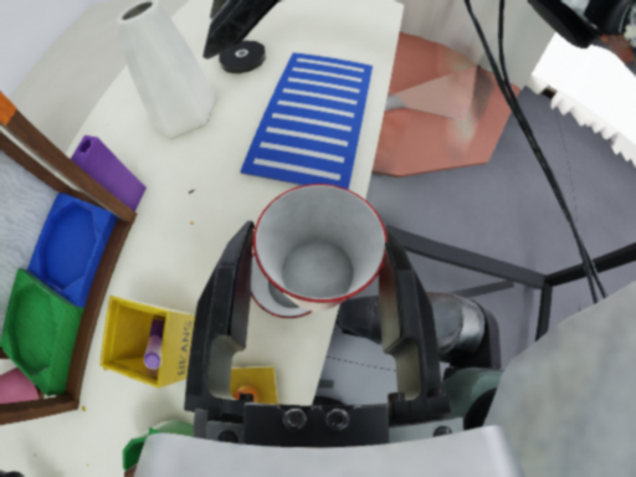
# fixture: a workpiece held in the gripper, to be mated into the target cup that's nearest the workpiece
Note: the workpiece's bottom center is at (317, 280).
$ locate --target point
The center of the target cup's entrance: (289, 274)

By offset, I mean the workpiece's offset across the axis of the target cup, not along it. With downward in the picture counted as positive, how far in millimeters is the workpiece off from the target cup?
+6.6 mm
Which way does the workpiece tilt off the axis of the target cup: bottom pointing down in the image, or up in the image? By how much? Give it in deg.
11° down
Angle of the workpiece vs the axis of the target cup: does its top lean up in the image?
Yes
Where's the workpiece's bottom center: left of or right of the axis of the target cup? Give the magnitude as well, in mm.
16.6 mm right
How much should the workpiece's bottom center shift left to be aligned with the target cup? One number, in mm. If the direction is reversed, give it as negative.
16.6
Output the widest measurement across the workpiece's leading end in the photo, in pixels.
65
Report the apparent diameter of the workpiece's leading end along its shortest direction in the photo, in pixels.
60
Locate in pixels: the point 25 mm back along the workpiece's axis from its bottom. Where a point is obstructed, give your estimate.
(318, 262)
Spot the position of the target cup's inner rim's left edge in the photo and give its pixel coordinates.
(248, 273)
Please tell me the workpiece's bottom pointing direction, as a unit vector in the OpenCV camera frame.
[-0.03, 0.48, 0.88]
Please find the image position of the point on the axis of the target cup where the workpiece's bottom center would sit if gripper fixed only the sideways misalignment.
(287, 268)
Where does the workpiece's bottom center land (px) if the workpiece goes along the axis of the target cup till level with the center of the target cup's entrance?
(316, 285)
